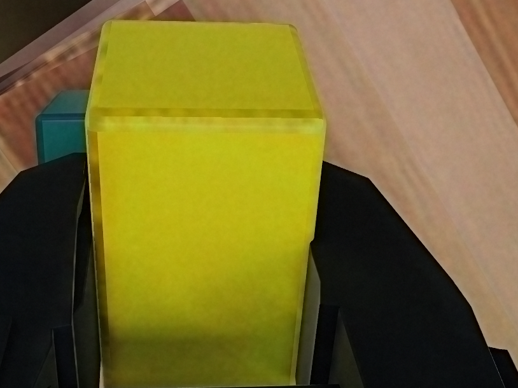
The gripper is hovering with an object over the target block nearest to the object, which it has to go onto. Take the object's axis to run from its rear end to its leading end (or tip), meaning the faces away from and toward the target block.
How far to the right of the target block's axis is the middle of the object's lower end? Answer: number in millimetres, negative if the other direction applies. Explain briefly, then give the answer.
Leading end at (198, 192), target block at (111, 186)
Gap along the axis ≈ 28.7 mm
Pushed straight on, it lands at (197, 149)
Its miss has a component of 78.1 px to the right
Scale that way ≈ 5.06 px/mm
Offset = 78.1 / 5.06 = 15.4 mm
Final answer: +15.4

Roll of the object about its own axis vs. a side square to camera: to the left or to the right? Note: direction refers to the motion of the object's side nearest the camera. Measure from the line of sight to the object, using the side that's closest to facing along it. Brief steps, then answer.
Across its leading end, its midline runs from (111, 192) to (283, 192)
Square to the camera, that would run from (111, 195) to (283, 189)
So it's rolled about 2° to the right
Final answer: right

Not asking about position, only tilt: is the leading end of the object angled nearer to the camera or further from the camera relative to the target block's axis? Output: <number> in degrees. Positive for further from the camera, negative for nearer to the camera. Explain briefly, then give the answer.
If it were straight, the object would be seen about 17° from end-on
It's seen about 34° from end-on
Its rear end leans 34 - 17 = 17° further from the camera, so its leading end points nearer to the camera
Final answer: -17

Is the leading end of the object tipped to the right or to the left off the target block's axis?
left

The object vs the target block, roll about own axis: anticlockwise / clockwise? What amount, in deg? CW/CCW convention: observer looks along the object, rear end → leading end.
1 deg clockwise

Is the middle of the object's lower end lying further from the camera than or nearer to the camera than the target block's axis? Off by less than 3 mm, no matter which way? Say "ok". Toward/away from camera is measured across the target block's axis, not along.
nearer

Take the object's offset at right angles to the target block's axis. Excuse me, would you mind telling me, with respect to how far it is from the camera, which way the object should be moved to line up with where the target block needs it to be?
Farther from the camera
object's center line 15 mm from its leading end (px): (200, 249)
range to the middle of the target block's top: 16.1 cm
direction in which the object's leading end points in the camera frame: [-0.07, -0.52, 0.85]
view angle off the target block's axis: 18 deg
